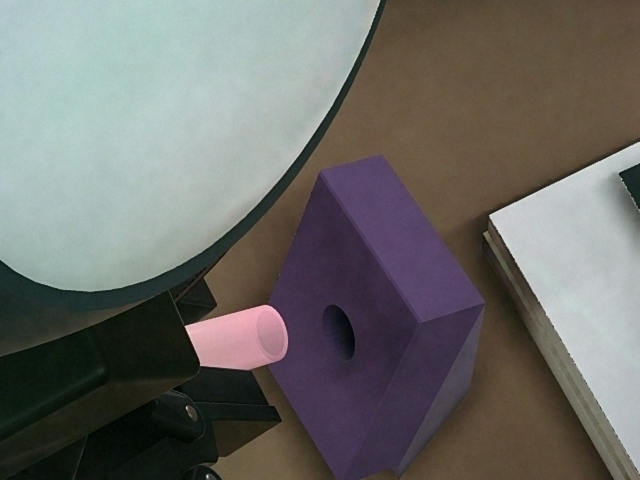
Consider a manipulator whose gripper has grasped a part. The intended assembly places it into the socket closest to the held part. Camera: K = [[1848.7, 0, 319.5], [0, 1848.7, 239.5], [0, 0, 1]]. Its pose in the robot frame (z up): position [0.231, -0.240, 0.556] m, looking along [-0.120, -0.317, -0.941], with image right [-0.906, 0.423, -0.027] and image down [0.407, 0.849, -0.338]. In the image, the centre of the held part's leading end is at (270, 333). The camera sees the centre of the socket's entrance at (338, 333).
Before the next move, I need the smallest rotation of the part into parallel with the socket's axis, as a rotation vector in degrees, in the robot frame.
[1, 7, -1]
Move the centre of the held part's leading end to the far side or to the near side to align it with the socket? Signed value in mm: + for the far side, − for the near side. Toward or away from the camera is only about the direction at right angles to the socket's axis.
+8.2
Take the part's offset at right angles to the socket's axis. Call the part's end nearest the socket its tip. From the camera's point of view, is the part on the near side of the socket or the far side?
The near side.
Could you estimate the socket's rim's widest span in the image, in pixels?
59 px
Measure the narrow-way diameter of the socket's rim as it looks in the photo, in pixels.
29 px
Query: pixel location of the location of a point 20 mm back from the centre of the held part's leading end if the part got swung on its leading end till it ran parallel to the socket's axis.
(205, 352)
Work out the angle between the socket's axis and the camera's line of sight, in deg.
60°
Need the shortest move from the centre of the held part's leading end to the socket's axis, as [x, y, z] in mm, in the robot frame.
[3.9, 2.5, -8.7]
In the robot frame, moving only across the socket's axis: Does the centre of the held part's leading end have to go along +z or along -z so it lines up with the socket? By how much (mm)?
-z, 8.7 mm
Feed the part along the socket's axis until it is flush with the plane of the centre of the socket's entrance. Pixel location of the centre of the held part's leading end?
(346, 310)
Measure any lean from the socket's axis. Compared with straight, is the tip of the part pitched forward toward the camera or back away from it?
The tip is pitched back away from the camera.
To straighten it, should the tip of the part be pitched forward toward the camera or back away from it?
The tip should be pitched forward toward the camera.
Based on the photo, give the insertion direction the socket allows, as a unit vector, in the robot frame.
[-0.91, 0.00, -0.41]
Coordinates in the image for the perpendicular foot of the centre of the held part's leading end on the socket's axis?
(262, 356)
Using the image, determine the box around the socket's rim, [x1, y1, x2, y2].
[322, 304, 355, 361]
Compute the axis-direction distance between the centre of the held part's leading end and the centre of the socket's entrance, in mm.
24.7 mm
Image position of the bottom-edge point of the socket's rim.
(347, 361)
